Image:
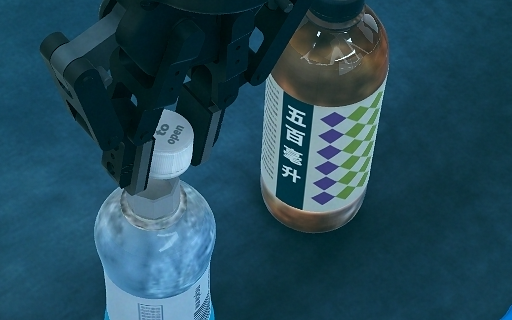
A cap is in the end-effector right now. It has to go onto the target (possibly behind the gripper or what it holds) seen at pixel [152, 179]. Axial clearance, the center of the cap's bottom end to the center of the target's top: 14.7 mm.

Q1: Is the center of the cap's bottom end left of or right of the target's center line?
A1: right

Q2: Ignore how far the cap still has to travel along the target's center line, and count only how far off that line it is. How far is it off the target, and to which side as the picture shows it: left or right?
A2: 3 mm to the right

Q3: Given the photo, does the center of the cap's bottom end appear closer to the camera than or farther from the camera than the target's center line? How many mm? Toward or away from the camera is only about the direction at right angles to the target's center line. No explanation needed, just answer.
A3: 4 mm farther

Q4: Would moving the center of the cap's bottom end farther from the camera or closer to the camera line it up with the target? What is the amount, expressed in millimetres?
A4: 4 mm closer

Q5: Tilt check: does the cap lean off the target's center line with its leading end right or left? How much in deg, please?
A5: 9° left

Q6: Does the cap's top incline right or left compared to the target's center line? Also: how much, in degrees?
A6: 9° right

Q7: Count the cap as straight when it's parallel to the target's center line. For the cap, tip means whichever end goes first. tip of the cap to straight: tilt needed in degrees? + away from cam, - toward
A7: +8°

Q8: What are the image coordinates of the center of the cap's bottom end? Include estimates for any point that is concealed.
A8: (158, 155)

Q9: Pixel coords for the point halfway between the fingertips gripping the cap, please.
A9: (159, 156)

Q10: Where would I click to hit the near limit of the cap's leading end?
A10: (159, 179)

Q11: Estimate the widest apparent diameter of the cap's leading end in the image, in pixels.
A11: 67

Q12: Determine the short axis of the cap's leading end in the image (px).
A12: 48

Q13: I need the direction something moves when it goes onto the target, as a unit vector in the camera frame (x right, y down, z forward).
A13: [-0.03, 0.58, 0.81]

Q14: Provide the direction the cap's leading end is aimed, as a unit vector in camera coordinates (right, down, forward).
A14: [-0.17, 0.68, 0.71]

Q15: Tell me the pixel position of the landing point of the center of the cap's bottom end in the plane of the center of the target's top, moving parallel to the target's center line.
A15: (158, 173)

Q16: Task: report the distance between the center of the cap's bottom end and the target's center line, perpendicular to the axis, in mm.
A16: 5
